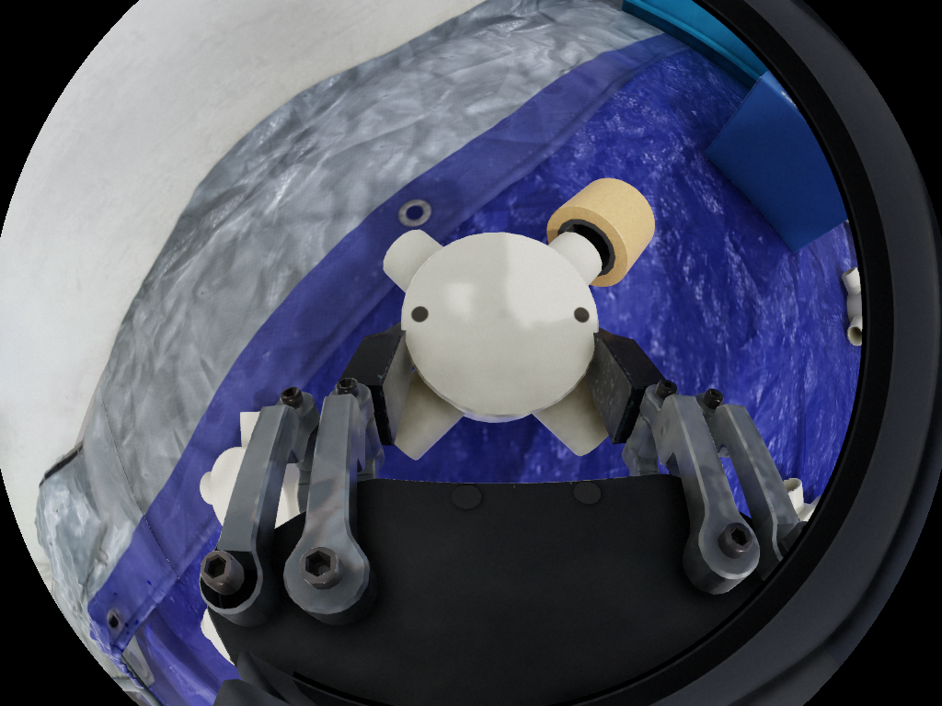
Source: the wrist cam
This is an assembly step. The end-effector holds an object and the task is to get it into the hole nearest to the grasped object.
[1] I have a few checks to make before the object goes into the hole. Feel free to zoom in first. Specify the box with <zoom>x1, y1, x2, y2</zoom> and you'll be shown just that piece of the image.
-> <zoom>460, 160, 680, 380</zoom>
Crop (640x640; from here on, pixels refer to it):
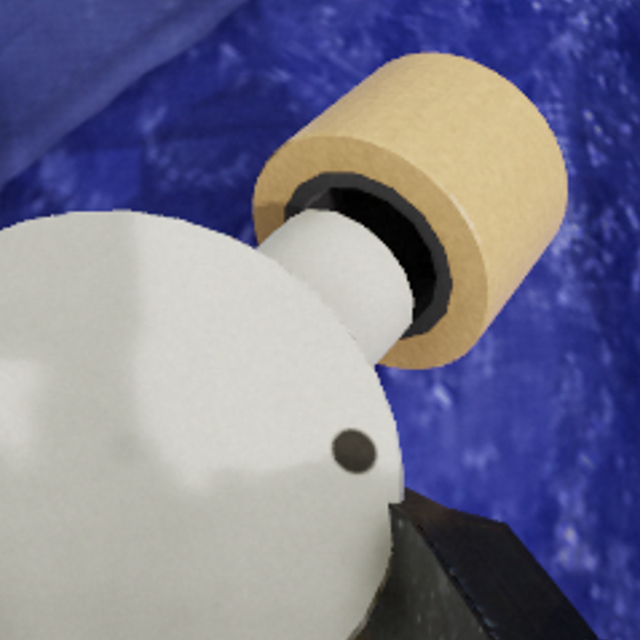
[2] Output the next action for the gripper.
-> Swing the object's tail end 7.1° nearer to the camera, pivoting on its leading end. Shift the object 1.6 mm further from the camera. Then push it straight in.
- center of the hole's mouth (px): (365, 258)
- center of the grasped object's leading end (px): (348, 275)
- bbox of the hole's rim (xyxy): [298, 187, 435, 325]
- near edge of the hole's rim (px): (405, 215)
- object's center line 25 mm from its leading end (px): (249, 373)
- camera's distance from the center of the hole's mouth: 16.0 cm
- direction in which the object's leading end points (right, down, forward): [0.70, -0.68, 0.20]
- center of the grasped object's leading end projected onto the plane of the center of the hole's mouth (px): (369, 253)
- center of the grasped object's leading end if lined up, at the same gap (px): (343, 280)
